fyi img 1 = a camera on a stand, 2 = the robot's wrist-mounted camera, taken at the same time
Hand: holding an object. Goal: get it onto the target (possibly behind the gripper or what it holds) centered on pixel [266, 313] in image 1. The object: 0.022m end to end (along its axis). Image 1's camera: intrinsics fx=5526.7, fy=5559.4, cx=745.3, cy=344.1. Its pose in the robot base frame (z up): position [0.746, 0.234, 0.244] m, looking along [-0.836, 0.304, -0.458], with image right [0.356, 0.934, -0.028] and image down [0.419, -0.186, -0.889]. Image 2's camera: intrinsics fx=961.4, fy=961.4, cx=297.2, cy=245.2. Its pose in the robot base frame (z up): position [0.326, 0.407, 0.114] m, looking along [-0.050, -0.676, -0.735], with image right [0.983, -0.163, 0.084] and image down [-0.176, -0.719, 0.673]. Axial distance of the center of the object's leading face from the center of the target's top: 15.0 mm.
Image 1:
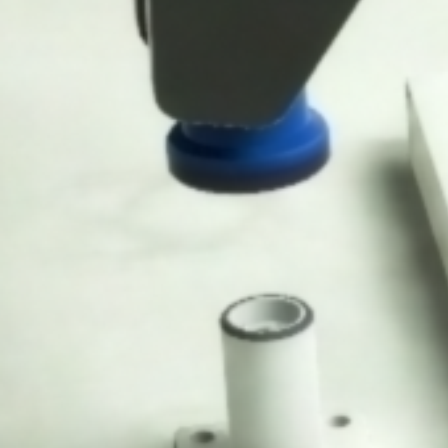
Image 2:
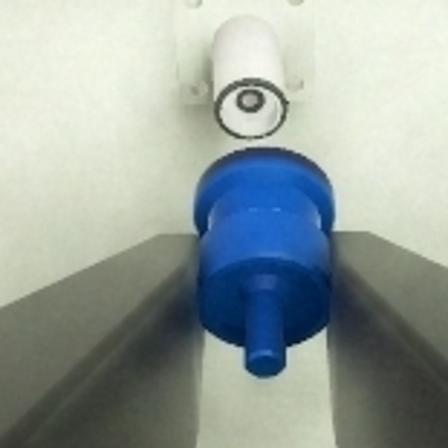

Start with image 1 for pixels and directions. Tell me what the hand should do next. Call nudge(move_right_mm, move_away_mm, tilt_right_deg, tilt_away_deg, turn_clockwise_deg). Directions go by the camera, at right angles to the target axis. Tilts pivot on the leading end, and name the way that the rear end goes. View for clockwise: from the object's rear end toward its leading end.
nudge(0.4, 0.6, 1, -3, 0)
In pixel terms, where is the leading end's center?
[250, 164]
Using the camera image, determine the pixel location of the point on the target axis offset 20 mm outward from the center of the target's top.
[250, 108]
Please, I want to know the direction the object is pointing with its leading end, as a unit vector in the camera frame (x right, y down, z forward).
[0.05, 0.91, 0.41]
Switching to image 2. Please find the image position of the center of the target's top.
[251, 112]
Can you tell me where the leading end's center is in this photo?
[264, 199]
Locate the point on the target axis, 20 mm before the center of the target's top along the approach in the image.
[261, 228]
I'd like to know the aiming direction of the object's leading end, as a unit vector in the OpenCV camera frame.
[-0.03, -0.68, 0.73]
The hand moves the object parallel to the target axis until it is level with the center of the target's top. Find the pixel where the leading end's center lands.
[256, 115]
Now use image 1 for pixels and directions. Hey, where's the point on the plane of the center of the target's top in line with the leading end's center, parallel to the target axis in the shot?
[261, 317]
